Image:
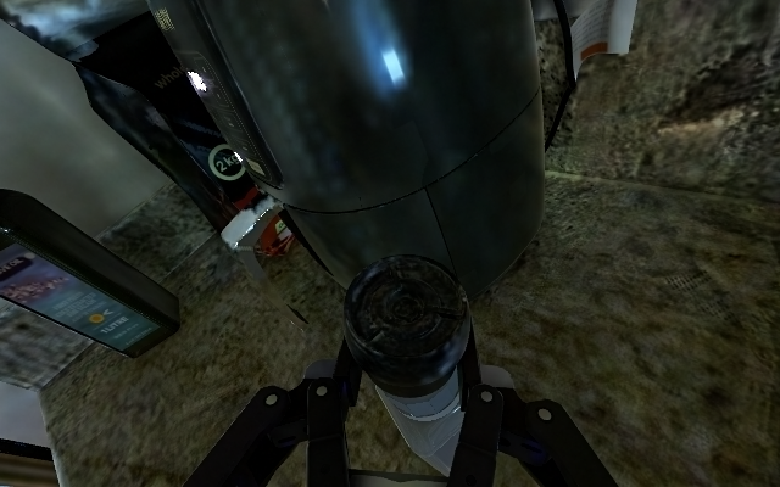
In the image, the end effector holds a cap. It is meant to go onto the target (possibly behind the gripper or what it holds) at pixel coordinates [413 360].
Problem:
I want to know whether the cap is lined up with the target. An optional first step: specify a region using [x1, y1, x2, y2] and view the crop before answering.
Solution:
[310, 270, 500, 460]
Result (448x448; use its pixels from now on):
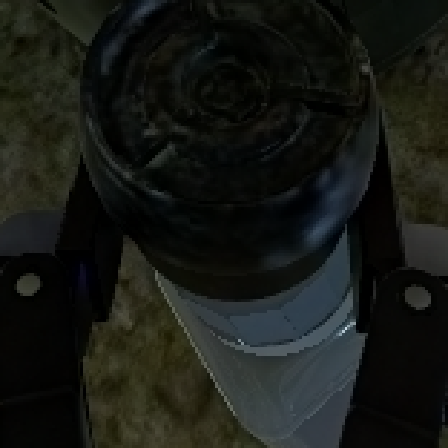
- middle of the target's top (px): [243, 212]
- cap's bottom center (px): [235, 185]
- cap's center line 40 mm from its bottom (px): [226, 76]
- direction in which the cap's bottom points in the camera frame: [0.08, 0.69, 0.72]
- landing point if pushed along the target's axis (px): [242, 196]
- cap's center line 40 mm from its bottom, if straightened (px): [174, 87]
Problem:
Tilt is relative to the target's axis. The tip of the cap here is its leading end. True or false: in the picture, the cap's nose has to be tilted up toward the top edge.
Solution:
True
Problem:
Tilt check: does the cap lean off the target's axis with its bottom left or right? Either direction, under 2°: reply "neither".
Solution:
left
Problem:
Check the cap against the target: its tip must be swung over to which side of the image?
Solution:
Right
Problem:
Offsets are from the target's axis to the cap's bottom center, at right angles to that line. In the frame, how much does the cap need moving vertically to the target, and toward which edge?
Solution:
3 mm, toward the bottom edge
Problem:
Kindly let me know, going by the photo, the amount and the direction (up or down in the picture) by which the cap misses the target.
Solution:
Up, 3 mm
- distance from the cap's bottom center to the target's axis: 3 mm
